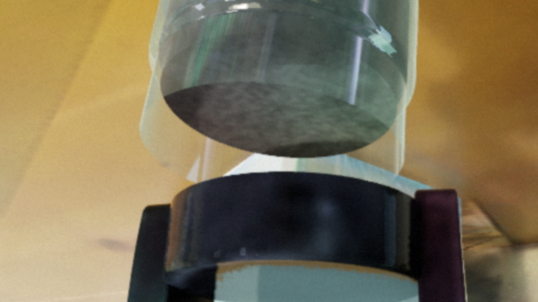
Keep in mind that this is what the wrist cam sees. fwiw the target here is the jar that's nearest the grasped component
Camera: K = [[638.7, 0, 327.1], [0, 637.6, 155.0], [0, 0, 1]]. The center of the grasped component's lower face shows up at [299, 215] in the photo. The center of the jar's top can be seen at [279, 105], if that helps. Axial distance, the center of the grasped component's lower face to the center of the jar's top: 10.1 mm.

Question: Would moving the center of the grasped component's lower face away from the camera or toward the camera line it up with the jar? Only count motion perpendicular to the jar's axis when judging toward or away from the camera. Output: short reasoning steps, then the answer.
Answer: Leading end at [299, 215], jar at [279, 105]
Gap along the axis ≈ 10.1 mm
Pushed straight on, it lands at [304, 164]
Its miss has a component of 54.5 px away from the camera
Scale that way ≈ 2.71 px/mm
Offset = 54.5 / 2.71 = 20.1 mm
=> toward

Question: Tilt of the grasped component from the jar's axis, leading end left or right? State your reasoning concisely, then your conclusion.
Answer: Leading end at [299, 215]
10 mm back along its center line: [296, 271]
If it were straight, that would be at [293, 270]
The difference has a component of 3.7 px right
At about 5.85 px/mm, that's 3.7 / 5.85 = 0.6 mm
Its rear end leans asin(0.6 / 10) = 3° that way, so its leading end points left
=> left

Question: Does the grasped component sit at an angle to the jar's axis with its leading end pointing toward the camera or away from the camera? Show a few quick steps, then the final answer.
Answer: If it were straight, the grasped component would be seen about 69° from end-on
It's seen about 73° from end-on
Its rear end leans 73 - 69 = 4° away from the camera, so its leading end points toward the camera
=> toward

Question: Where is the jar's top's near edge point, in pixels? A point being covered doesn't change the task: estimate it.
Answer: [284, 34]

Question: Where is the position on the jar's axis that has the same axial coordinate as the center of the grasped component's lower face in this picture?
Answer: [271, 164]

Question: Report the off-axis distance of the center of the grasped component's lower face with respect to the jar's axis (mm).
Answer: 20.8
